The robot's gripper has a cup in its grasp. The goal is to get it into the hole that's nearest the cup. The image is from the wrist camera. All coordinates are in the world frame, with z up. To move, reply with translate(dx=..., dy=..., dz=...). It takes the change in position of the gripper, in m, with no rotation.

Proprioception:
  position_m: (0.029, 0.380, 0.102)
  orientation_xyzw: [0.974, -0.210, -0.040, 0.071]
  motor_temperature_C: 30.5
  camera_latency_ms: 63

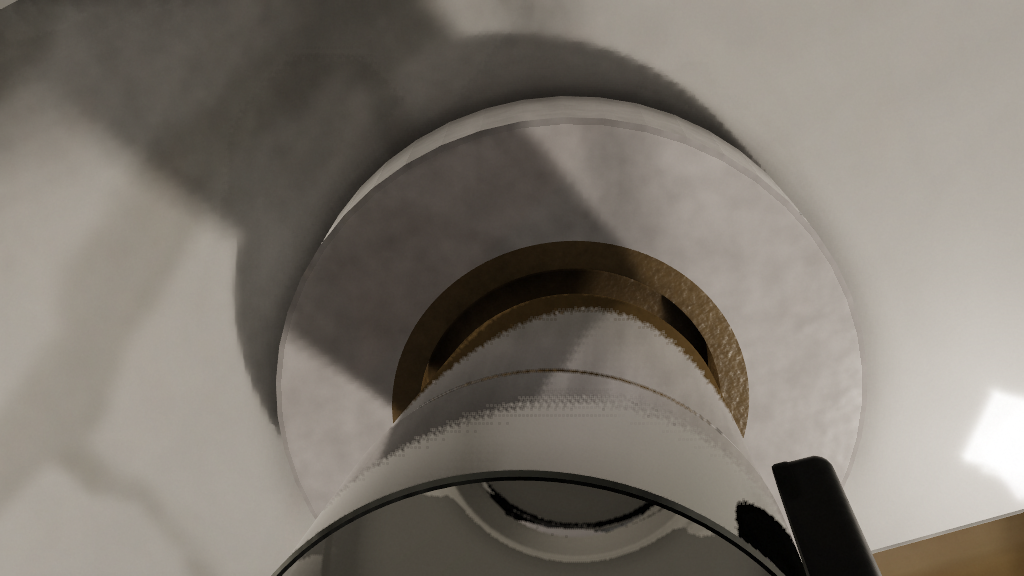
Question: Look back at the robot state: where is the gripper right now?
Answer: (0.029, 0.380, 0.102)
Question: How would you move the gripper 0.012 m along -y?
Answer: translate(dx=0.000, dy=-0.012, dz=0.000)
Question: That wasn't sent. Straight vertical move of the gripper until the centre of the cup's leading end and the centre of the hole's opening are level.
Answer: translate(dx=0.000, dy=0.000, dz=-0.015)
